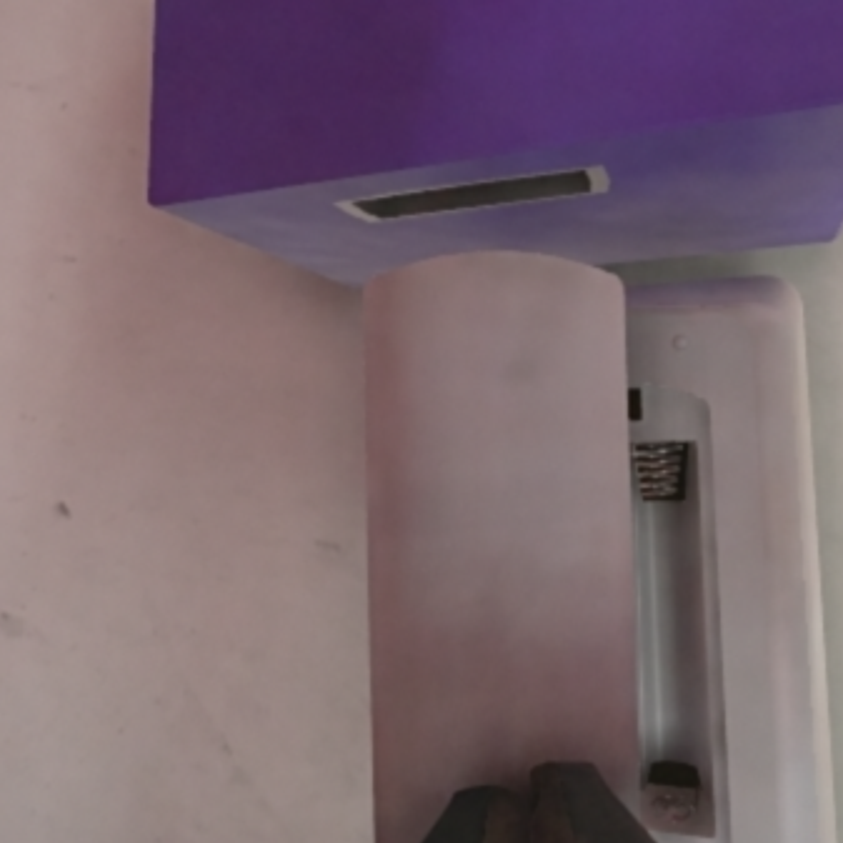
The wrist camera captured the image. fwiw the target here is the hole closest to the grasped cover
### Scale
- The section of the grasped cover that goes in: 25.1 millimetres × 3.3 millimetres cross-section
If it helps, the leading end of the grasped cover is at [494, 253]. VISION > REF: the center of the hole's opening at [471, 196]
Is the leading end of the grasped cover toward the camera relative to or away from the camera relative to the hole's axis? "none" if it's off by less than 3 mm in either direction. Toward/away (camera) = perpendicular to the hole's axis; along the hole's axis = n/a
toward
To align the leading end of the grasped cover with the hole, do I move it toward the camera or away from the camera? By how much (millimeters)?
away, 11 mm
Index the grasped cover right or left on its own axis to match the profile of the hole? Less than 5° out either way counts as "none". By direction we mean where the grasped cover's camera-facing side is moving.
left
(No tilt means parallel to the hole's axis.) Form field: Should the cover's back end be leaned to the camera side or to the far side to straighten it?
The back end should be leaned 4.0° to the camera side.
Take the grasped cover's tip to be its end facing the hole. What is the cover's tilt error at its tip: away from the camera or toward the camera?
The tip is off by 4.0° toward the camera.
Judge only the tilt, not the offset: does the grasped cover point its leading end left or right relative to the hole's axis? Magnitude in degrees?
left, 0.8°
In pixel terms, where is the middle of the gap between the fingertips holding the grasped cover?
[528, 836]
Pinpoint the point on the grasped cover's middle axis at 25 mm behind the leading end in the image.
[500, 509]
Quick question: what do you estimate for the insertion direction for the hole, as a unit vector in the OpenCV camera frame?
[-0.02, -1.00, 0.09]
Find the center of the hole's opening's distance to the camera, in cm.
7.7 cm
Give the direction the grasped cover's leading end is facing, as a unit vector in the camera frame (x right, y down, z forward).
[-0.03, -1.00, 0.02]
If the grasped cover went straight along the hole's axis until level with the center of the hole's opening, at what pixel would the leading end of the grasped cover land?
[492, 155]
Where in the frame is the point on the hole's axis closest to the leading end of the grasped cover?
[471, 281]
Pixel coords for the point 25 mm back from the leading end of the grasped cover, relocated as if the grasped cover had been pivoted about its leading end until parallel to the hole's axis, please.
[497, 512]
